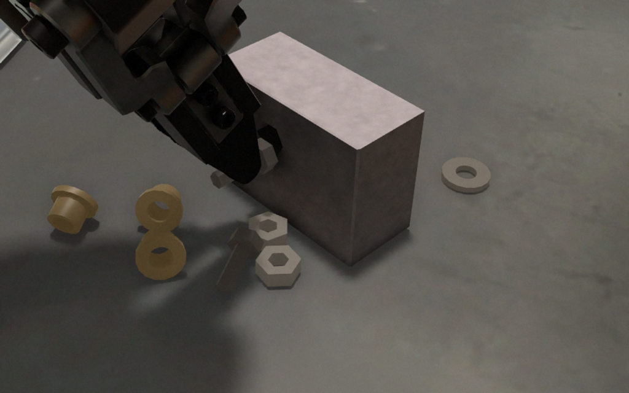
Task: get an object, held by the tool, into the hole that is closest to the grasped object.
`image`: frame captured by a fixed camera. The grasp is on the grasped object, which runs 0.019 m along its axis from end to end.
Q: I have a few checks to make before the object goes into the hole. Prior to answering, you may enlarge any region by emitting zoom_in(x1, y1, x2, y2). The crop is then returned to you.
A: zoom_in(210, 100, 320, 210)
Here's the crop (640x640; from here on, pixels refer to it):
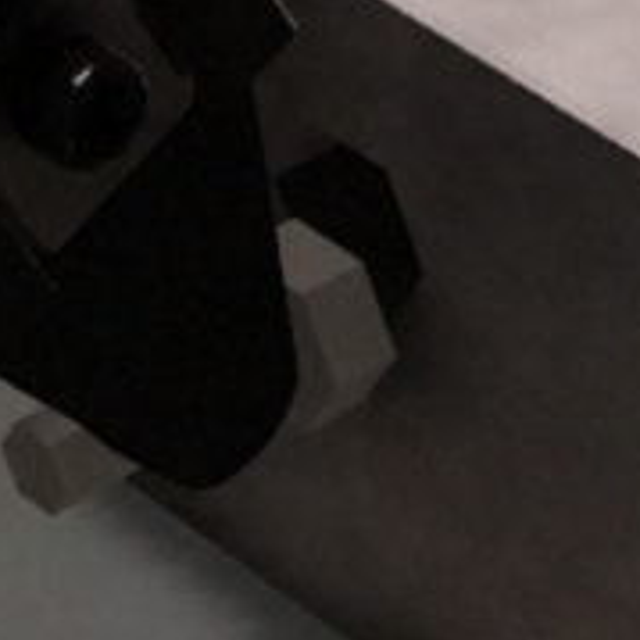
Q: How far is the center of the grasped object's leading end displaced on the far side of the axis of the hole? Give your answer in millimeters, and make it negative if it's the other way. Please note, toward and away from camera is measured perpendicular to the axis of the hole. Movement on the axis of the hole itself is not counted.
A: 3
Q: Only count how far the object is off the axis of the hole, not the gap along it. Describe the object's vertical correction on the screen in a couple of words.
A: Move it up
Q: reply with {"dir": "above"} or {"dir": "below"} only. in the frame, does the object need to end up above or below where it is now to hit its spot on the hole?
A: {"dir": "above"}
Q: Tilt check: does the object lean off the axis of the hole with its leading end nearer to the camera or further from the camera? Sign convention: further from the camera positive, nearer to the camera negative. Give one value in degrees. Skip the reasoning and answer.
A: 0.0
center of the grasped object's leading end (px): (329, 310)
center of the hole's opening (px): (348, 225)
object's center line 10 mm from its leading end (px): (176, 392)
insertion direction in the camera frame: [0.71, -0.43, 0.55]
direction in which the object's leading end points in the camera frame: [0.72, -0.43, 0.55]
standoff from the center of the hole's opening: 1 mm
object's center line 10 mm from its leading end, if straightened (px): (176, 392)
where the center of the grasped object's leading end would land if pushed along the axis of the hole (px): (347, 300)
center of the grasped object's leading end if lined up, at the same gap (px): (329, 235)
